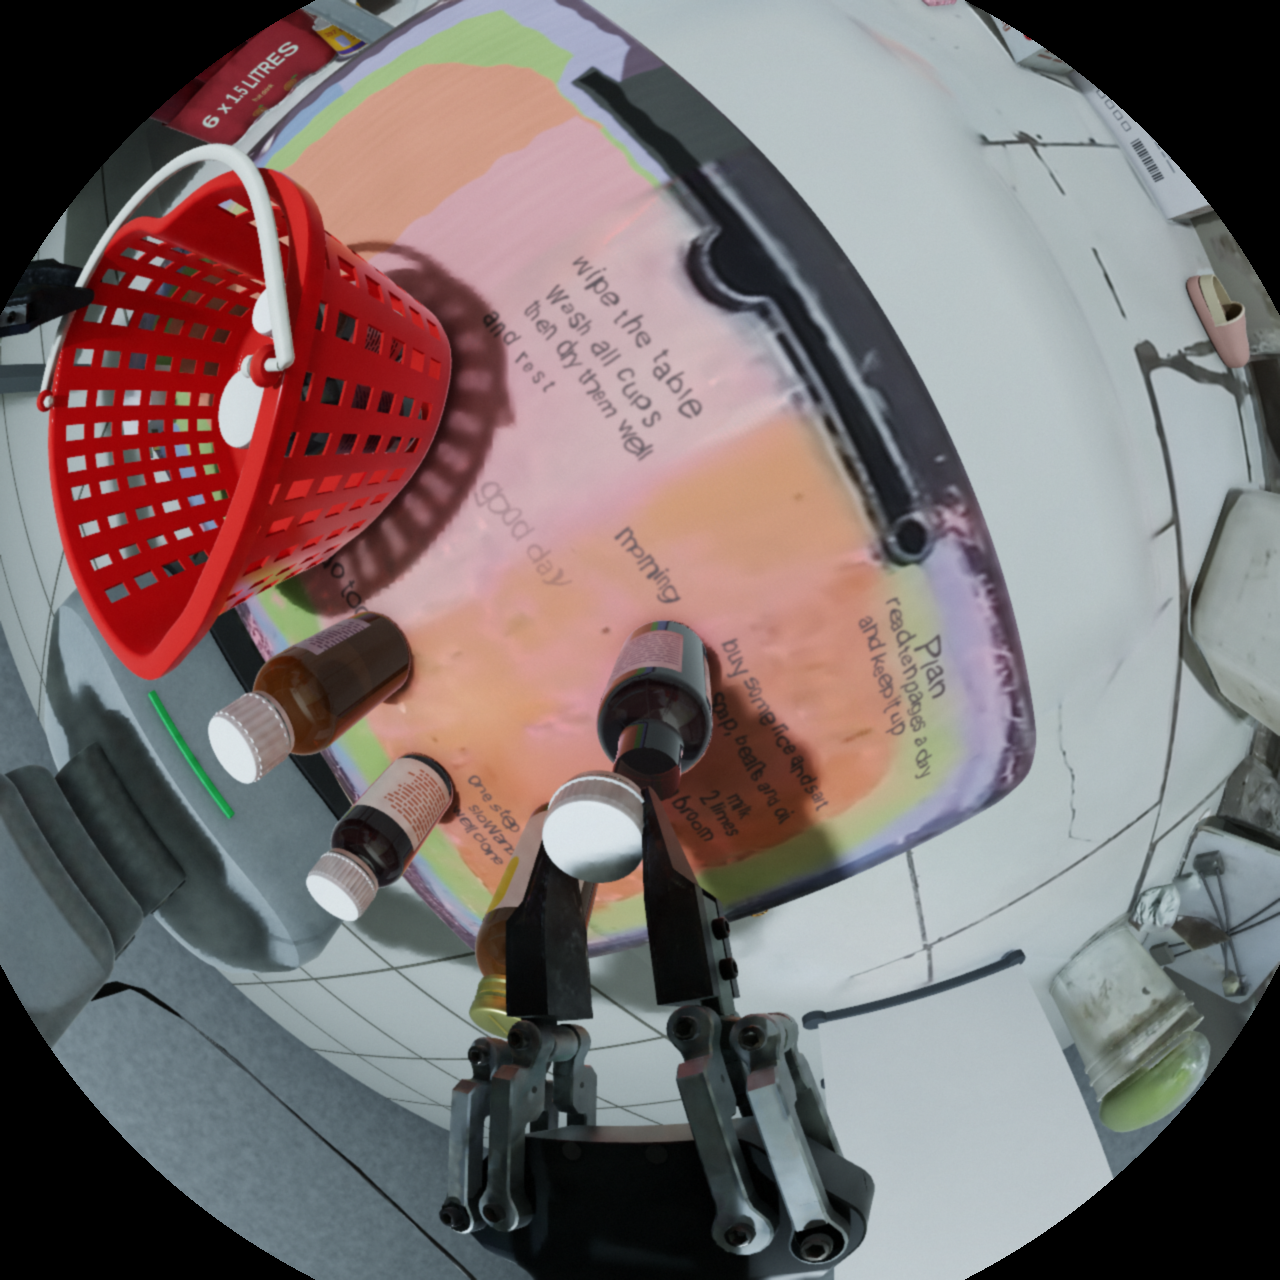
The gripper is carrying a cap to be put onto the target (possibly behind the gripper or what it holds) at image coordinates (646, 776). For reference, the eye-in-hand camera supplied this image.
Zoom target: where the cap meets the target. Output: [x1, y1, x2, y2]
[490, 720, 750, 980]
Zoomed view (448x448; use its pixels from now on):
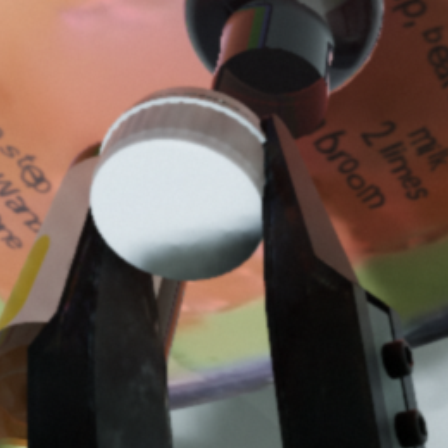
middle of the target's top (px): [269, 97]
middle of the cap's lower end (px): [194, 158]
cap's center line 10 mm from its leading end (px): [183, 191]
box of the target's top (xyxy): [210, 47, 328, 143]
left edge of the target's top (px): [210, 85]
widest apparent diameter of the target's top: 118 px
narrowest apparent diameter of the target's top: 95 px
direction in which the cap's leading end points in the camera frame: [0.10, -0.21, 0.97]
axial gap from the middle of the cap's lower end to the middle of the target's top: 14 mm
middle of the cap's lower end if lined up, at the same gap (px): [261, 144]
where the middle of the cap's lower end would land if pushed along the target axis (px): [206, 111]
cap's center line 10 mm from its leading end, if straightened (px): [184, 197]
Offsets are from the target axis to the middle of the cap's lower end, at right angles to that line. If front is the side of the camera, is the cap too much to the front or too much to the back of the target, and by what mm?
Too much to the back, 6 mm.
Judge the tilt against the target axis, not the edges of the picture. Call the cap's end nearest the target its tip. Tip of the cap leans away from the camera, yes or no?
Yes
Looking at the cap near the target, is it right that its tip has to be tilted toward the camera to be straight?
Yes
